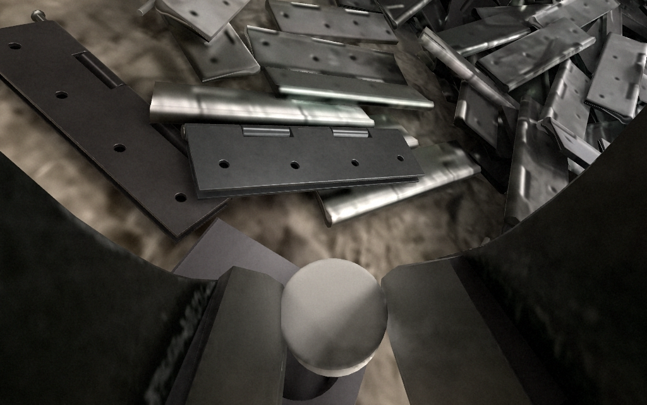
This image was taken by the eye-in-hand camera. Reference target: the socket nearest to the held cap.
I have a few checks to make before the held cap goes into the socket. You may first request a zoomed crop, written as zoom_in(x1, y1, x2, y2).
zoom_in(180, 165, 420, 405)
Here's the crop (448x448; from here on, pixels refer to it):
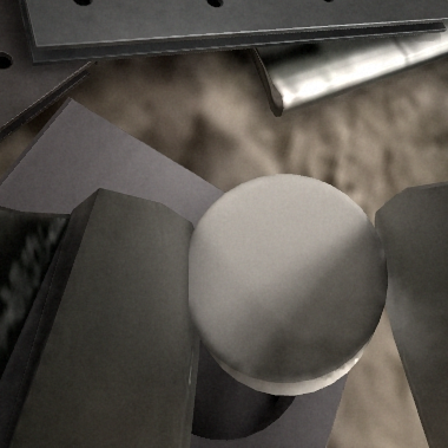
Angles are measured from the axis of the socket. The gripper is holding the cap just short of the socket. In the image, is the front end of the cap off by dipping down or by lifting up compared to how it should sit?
up
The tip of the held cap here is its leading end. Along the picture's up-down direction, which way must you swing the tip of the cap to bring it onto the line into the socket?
Downward
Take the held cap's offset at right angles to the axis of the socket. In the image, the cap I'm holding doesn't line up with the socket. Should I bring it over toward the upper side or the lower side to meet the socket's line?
lower
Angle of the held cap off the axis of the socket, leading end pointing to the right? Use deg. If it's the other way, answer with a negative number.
25
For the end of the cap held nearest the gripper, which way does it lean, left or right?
left
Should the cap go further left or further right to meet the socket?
left
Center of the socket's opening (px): (224, 330)
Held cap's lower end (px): (286, 294)
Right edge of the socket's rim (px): (310, 339)
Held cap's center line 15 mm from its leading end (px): (284, 267)
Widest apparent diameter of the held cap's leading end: 189 px
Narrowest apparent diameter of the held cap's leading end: 182 px
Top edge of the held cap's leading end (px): (284, 206)
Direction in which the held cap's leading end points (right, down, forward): [0.04, 0.55, 0.83]
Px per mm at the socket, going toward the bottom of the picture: 6.1
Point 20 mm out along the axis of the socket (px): (267, 299)
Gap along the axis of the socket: 12.4 mm
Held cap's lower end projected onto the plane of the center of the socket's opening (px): (258, 313)
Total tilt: 25°
